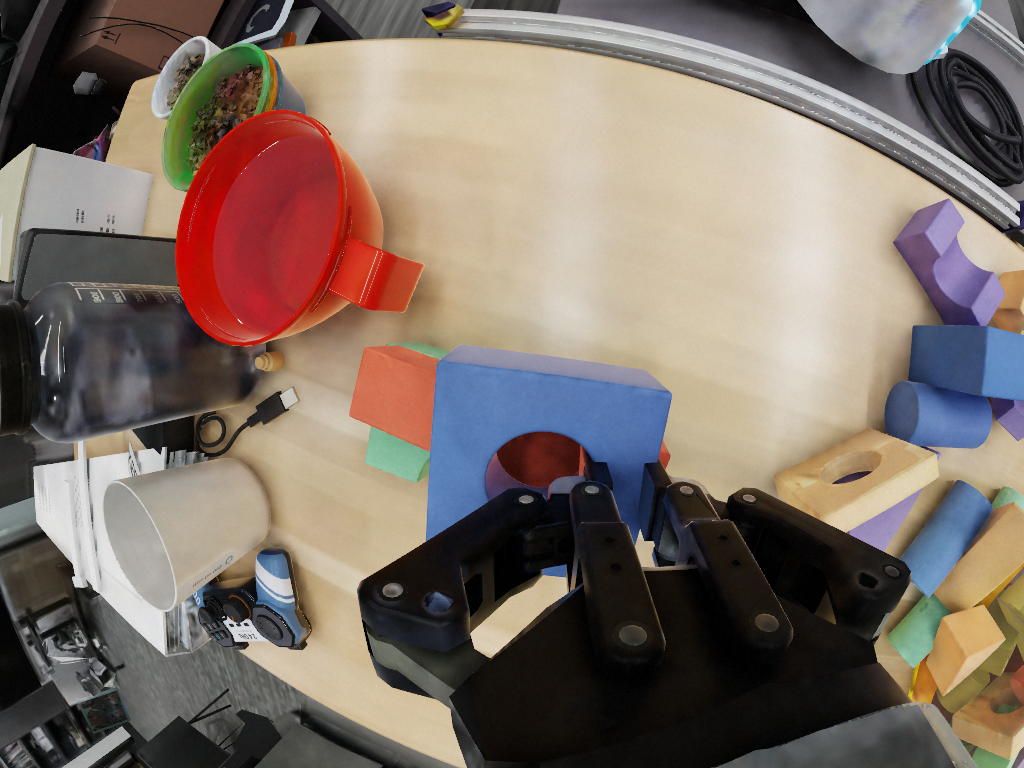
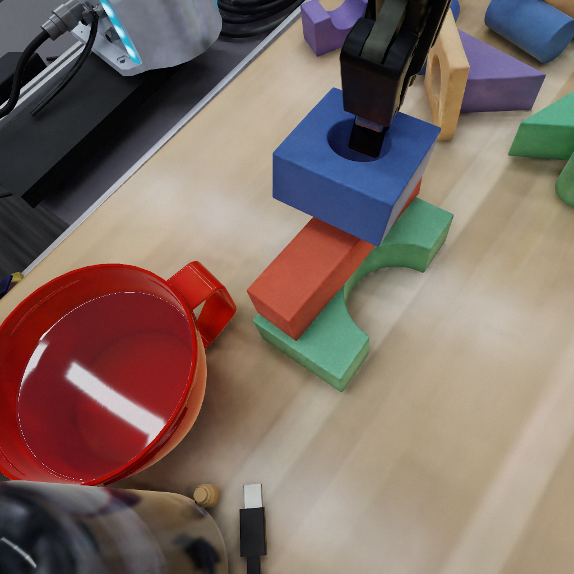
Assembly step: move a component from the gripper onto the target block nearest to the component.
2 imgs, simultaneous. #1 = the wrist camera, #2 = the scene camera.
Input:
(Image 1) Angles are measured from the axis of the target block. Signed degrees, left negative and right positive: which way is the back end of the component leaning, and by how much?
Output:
+9°

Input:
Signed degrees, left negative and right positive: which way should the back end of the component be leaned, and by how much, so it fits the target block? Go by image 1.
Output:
-9°

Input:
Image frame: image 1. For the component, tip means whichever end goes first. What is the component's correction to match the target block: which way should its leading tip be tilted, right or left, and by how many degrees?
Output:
Right, 9 degrees

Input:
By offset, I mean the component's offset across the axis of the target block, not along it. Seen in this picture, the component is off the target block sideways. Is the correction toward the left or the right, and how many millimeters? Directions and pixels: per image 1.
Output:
Toward the left, 21.8 mm

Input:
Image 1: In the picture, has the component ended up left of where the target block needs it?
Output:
No

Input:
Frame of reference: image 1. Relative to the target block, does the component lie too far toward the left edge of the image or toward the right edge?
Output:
It lies too far toward the right edge.

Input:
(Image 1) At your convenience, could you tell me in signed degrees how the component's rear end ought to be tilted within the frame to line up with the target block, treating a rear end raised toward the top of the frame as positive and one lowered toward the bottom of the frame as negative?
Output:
+7°

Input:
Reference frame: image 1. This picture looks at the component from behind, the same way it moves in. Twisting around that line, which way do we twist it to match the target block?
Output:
Clockwise.
